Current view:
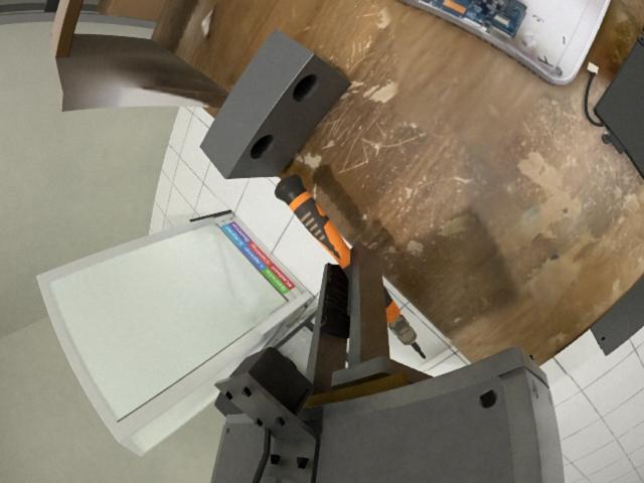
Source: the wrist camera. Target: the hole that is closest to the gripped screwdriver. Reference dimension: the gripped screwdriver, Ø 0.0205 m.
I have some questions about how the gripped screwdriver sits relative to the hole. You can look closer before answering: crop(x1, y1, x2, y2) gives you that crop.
crop(180, 40, 390, 250)
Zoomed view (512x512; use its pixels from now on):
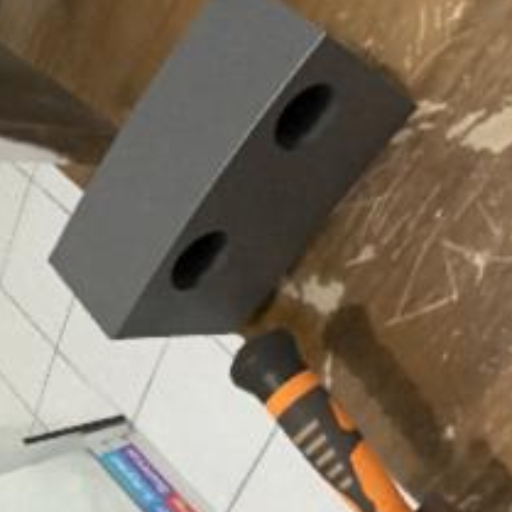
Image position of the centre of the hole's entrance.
(201, 261)
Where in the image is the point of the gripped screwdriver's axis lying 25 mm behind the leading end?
(308, 414)
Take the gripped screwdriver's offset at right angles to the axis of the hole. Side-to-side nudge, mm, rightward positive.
5 mm
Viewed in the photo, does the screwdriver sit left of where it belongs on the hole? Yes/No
Yes
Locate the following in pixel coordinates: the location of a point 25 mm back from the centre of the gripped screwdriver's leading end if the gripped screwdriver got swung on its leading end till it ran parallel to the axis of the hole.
(311, 408)
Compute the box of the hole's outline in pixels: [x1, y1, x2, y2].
[170, 230, 232, 290]
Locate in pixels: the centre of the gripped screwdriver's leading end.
(249, 341)
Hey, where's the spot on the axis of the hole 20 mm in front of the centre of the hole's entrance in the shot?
(244, 306)
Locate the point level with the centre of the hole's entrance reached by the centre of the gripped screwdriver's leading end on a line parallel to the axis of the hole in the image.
(183, 269)
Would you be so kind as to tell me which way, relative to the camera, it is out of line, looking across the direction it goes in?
Toward the camera
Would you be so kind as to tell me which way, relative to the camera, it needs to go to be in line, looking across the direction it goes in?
Away from the camera
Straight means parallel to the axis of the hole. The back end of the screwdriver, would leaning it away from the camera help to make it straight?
No
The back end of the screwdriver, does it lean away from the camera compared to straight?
Yes
